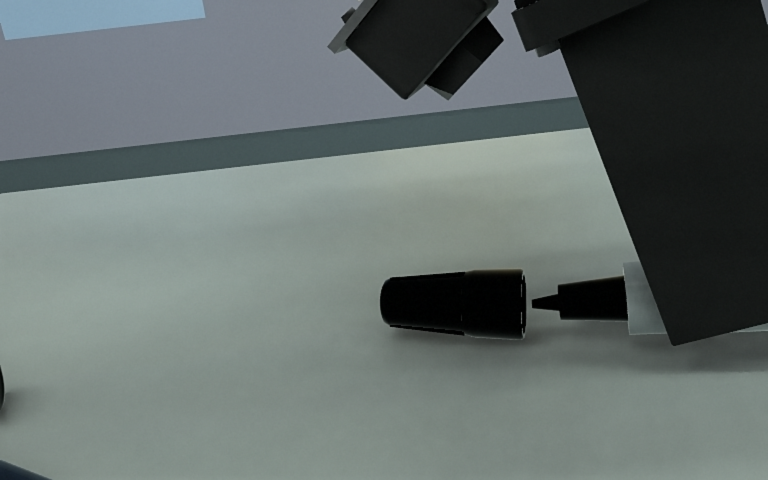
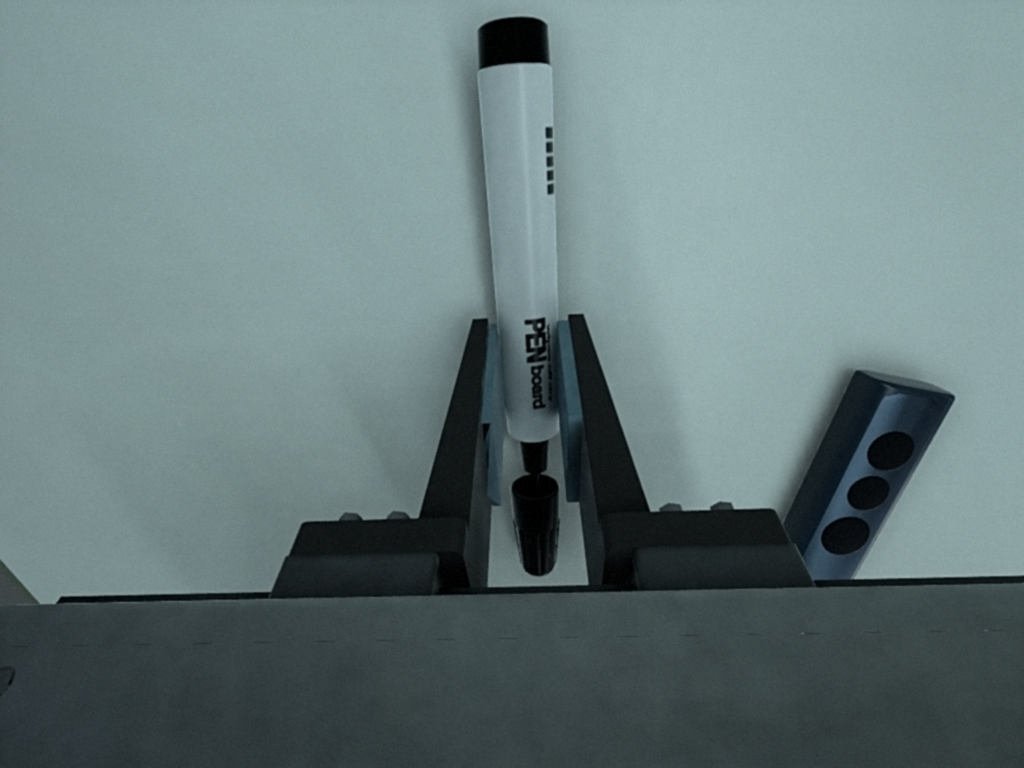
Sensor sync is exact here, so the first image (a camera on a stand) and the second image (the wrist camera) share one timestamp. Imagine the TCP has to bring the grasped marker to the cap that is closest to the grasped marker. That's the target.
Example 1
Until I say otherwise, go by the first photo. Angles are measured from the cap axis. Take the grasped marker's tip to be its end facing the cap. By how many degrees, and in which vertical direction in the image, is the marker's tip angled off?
5° down
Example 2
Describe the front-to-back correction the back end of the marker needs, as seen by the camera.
Leaning away from the camera
